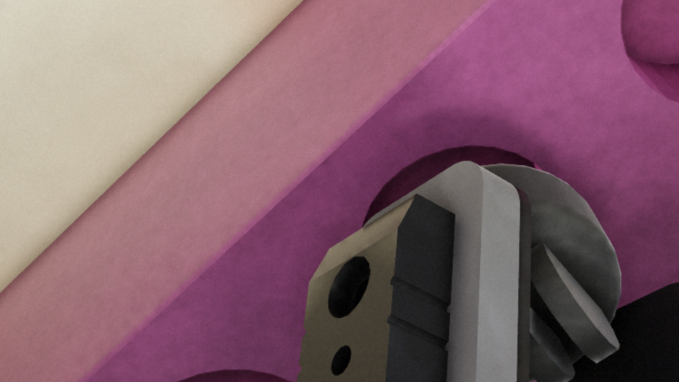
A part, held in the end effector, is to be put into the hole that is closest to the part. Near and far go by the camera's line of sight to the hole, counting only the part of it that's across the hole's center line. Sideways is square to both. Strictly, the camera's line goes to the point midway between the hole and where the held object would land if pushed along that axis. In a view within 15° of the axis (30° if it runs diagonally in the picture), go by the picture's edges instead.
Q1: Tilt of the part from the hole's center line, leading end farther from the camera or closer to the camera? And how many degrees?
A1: closer, 0.9°
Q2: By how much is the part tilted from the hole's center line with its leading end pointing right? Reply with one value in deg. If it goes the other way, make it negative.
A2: +3.3
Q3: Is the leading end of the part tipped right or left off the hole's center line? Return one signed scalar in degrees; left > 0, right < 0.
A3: -3.3
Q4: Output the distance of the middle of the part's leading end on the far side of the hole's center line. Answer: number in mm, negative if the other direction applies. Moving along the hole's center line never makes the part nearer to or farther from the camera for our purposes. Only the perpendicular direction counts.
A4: -8
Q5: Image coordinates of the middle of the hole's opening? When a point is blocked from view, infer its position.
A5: (465, 238)
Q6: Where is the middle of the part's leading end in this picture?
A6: (492, 255)
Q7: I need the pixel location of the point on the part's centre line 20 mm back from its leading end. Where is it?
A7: (542, 366)
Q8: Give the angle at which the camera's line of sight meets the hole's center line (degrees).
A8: 39.2°
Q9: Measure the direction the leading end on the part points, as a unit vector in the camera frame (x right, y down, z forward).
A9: [-0.25, -0.58, 0.78]
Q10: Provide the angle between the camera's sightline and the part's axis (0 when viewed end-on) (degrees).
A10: 41.4°
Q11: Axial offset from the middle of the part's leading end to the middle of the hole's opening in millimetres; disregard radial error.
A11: 15 mm
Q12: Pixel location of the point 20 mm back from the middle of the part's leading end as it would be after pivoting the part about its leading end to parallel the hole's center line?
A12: (551, 360)
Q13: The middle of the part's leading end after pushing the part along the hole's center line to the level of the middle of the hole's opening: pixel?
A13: (455, 189)
